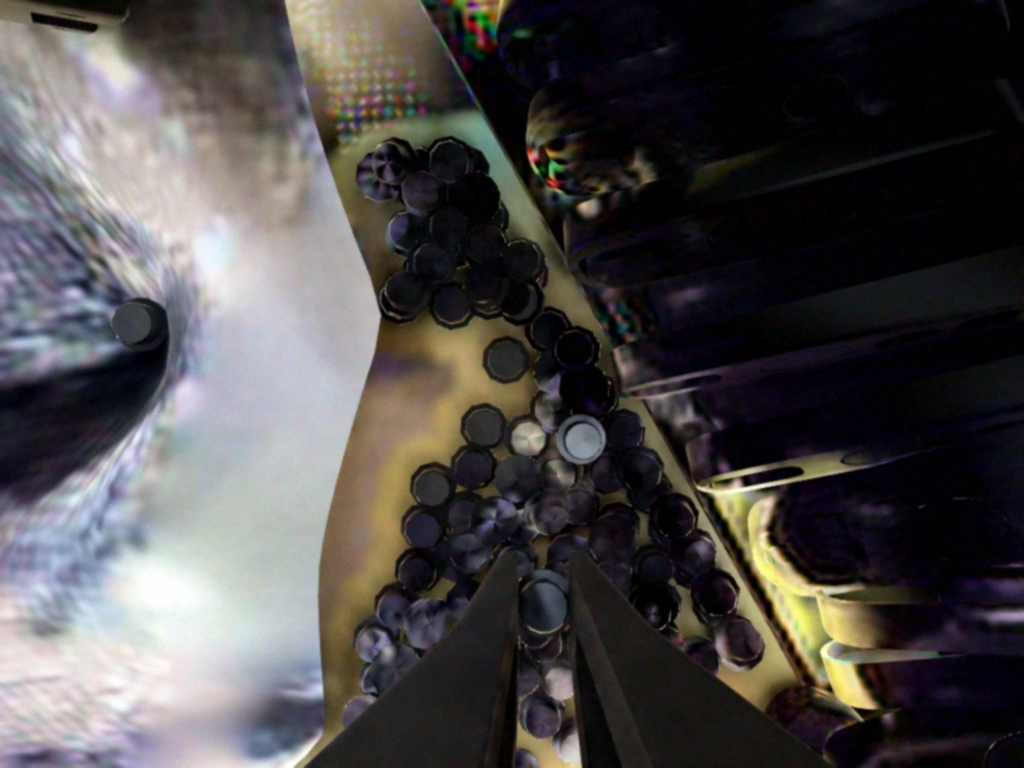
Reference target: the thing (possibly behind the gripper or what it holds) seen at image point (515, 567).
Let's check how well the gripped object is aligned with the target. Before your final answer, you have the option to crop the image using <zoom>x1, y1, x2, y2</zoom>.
<zoom>450, 460, 650, 660</zoom>
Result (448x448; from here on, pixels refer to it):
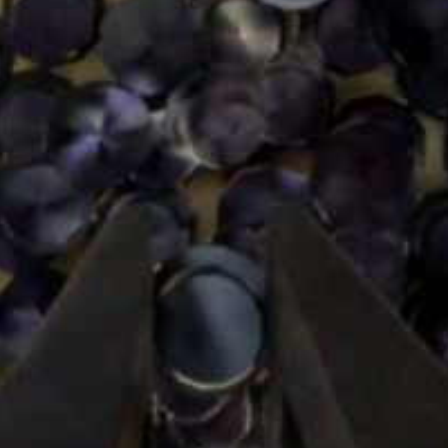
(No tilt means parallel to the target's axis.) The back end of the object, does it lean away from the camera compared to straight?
No
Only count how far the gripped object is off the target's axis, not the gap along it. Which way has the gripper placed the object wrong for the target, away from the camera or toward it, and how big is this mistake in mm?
Toward the camera, 4.7 mm.
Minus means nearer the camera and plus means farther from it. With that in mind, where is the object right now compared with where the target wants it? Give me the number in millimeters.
-4.7 mm
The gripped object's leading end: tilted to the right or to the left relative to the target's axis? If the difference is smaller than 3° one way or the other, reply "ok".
ok
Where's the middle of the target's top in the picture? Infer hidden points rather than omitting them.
[147, 240]
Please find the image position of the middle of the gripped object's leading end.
[207, 318]
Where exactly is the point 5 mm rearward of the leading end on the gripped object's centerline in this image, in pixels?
[210, 329]
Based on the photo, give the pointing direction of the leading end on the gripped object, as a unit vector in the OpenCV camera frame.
[0.01, 0.19, 0.98]
